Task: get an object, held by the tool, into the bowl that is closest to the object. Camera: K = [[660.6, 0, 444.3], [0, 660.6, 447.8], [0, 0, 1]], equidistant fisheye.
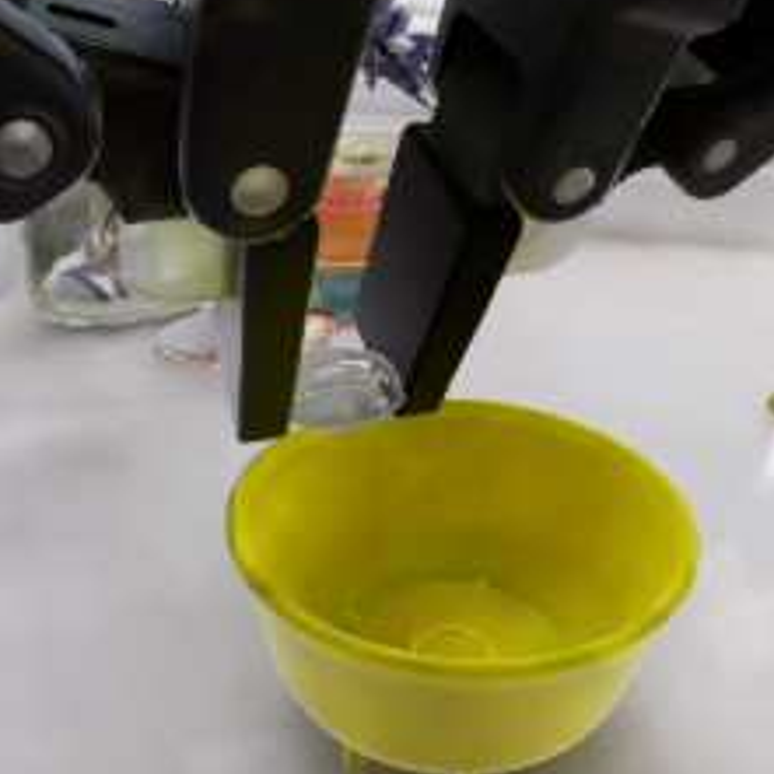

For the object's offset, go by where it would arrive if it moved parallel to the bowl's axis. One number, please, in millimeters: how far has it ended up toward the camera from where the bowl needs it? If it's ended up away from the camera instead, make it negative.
-14.7 mm

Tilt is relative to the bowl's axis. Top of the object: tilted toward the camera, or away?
Away

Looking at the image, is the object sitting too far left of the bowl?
Yes

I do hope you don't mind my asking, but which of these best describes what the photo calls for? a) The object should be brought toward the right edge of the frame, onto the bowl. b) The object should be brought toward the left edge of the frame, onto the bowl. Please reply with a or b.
a
